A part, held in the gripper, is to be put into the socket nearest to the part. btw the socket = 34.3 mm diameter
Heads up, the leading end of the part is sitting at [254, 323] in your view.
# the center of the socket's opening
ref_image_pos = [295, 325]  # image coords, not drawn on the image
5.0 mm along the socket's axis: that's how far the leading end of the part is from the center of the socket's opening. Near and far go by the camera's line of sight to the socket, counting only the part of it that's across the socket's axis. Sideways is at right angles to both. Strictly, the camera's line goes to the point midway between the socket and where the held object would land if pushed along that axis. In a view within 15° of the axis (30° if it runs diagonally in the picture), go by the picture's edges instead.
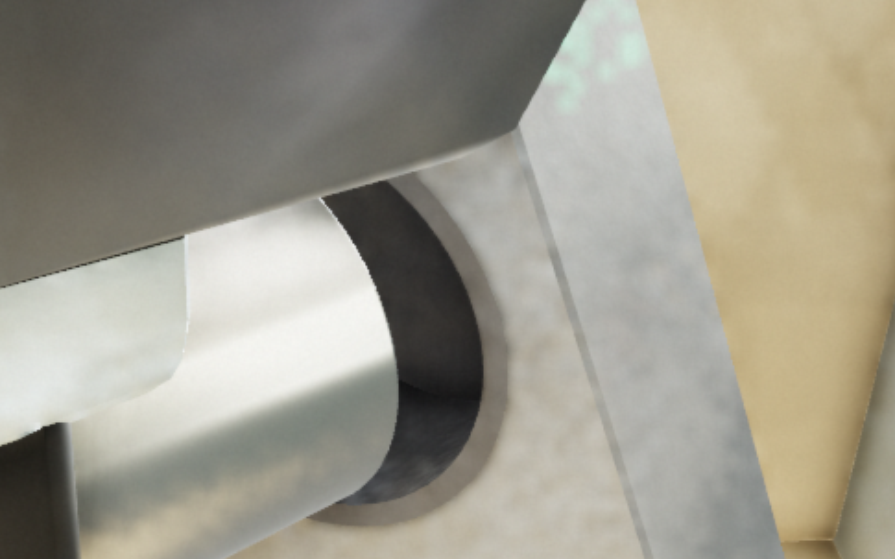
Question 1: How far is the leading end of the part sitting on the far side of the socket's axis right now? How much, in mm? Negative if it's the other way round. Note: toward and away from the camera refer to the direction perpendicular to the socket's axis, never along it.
-1
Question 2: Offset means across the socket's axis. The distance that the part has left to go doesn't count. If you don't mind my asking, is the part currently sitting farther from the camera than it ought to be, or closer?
closer
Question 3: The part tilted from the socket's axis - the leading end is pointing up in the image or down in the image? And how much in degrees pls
Down, 9 degrees
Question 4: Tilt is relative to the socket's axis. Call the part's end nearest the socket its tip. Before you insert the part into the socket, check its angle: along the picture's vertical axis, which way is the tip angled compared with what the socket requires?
Down
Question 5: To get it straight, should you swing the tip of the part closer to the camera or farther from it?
farther
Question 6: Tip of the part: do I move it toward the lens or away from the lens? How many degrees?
Away from the lens, 11°
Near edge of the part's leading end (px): [361, 253]
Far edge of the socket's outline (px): [166, 399]
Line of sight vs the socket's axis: 43 degrees
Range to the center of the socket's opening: 13.0 cm
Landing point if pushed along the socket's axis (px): [292, 302]
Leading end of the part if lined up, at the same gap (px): [257, 347]
